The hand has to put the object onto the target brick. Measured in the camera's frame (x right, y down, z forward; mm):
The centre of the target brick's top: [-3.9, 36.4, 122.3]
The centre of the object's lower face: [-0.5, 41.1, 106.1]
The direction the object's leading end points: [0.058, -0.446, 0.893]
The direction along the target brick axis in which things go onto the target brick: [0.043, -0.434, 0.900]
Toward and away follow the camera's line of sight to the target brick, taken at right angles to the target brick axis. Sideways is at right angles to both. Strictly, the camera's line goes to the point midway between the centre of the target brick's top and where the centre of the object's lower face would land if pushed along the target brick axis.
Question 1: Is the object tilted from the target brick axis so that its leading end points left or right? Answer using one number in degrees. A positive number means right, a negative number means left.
1

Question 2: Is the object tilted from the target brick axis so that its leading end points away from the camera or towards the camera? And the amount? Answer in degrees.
1° towards

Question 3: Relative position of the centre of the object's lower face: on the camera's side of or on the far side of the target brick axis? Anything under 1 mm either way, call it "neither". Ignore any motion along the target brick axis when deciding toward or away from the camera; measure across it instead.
camera's side

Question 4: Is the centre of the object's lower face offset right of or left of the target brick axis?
right
